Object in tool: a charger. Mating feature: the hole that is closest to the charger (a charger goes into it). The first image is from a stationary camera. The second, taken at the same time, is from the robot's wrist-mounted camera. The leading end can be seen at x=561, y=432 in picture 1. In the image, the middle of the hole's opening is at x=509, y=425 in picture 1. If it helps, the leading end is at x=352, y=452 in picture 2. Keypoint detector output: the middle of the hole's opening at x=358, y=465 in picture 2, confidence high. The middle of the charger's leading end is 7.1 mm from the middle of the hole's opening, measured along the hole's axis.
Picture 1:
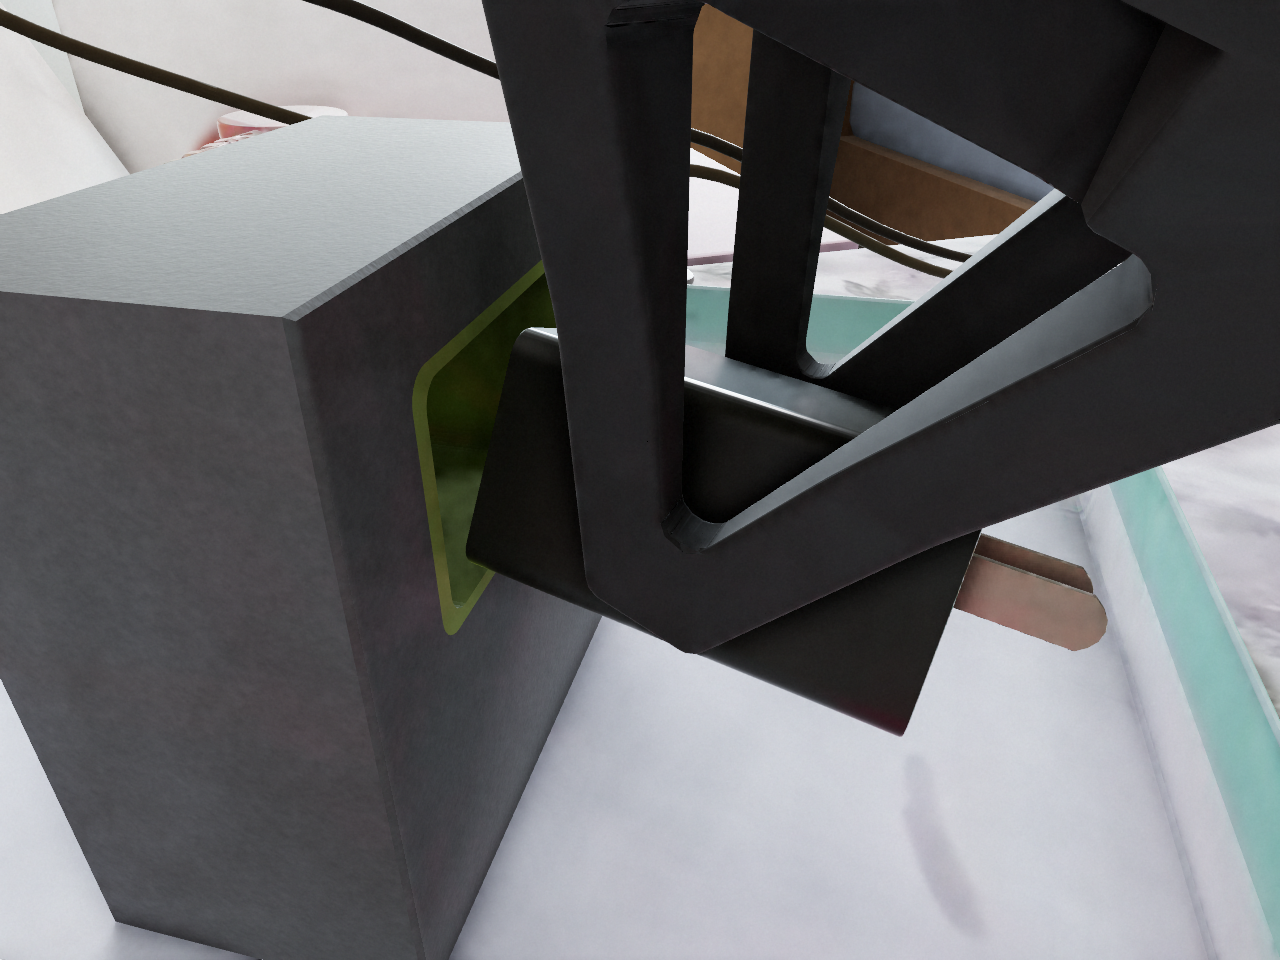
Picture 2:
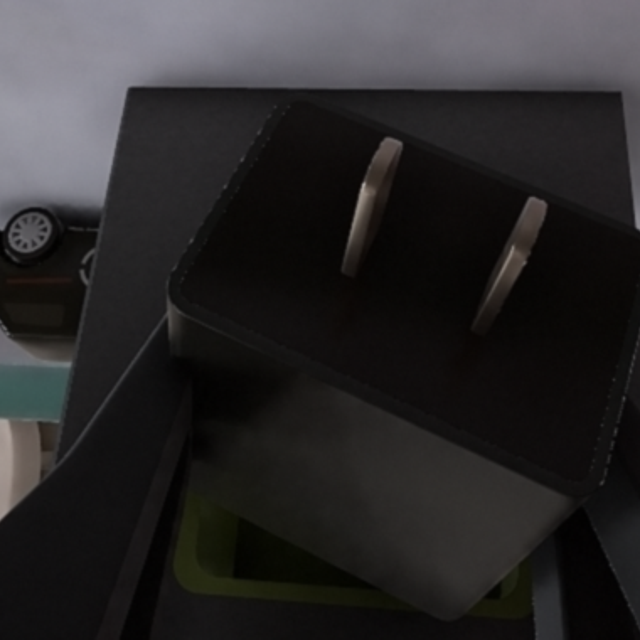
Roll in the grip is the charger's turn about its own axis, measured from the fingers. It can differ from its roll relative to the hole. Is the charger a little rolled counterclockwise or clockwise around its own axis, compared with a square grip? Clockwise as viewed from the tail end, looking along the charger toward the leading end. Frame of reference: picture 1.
Clockwise
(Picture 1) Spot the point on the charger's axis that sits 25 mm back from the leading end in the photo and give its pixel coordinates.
x=739, y=494
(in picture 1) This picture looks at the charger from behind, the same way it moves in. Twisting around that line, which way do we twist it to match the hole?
Counterclockwise.
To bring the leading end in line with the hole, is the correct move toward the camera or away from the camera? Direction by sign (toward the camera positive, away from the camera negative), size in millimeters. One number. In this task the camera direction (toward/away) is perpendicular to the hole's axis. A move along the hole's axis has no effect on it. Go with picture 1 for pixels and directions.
0.5
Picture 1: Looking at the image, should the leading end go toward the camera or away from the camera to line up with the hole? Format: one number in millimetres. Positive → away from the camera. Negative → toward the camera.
-0.5
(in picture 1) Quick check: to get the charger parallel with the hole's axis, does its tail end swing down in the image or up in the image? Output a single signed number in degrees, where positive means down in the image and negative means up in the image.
-12
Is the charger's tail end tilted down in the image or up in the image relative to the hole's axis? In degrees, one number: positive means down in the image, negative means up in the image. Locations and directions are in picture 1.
12
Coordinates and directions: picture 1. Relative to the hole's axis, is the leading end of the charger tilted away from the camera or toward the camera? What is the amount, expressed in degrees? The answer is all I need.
5° away
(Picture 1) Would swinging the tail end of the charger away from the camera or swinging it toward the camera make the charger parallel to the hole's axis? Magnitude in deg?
5° away
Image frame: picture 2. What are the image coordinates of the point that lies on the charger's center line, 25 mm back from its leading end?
x=379, y=379
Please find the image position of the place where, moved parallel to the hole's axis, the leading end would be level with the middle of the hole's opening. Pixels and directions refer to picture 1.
x=510, y=426
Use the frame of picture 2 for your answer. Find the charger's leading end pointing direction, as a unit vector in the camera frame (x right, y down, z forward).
[-0.09, 0.62, 0.78]
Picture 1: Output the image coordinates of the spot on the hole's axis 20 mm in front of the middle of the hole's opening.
x=656, y=442
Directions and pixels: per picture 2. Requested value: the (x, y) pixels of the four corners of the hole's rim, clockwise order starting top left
x=220, y=349, x=511, y=363, x=519, y=601, x=192, y=575
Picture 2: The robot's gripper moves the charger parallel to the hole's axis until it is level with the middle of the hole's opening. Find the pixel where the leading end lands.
x=355, y=462
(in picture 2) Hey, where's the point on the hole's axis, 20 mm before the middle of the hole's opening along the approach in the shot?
x=349, y=434
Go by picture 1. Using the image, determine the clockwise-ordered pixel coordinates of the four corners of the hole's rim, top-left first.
x=423, y=385, x=555, y=262, x=565, y=451, x=454, y=619
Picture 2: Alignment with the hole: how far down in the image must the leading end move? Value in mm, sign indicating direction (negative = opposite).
0.4
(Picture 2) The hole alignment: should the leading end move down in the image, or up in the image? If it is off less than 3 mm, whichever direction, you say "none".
none
